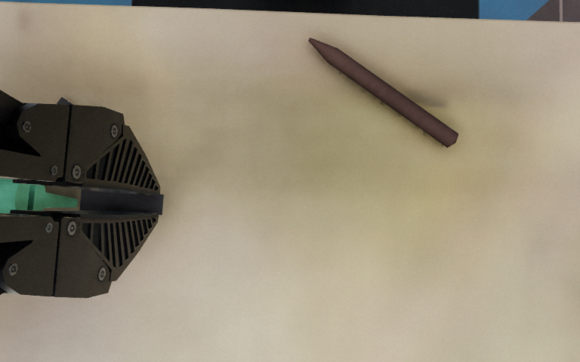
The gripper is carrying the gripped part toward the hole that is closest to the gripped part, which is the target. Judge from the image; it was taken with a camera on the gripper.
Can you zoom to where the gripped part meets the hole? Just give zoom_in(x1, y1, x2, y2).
zoom_in(0, 110, 160, 270)
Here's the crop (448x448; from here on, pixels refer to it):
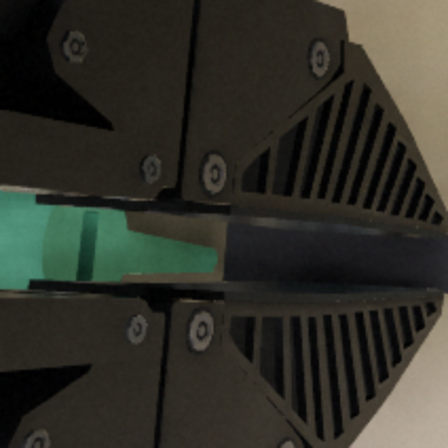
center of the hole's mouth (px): (87, 248)
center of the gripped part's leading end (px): (226, 251)
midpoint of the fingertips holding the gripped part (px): (365, 259)
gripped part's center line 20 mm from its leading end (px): (348, 258)
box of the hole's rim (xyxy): [75, 209, 99, 286]
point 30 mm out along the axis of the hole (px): (264, 257)
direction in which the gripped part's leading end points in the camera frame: [-0.99, -0.06, -0.10]
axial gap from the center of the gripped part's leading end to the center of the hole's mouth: 23.7 mm
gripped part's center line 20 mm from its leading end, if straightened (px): (344, 257)
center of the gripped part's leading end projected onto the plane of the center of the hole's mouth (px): (86, 244)
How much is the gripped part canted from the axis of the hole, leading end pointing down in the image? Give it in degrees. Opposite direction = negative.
0
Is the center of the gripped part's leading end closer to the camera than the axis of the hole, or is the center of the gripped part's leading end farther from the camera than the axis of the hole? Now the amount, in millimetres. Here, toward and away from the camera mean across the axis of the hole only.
0.5 mm closer
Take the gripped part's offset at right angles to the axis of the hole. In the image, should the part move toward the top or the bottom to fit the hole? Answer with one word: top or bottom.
bottom
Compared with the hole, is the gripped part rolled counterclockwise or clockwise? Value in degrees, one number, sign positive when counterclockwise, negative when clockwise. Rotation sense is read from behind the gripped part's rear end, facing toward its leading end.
3
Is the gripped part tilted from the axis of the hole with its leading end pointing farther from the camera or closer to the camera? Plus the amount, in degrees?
6° closer
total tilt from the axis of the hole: 6°
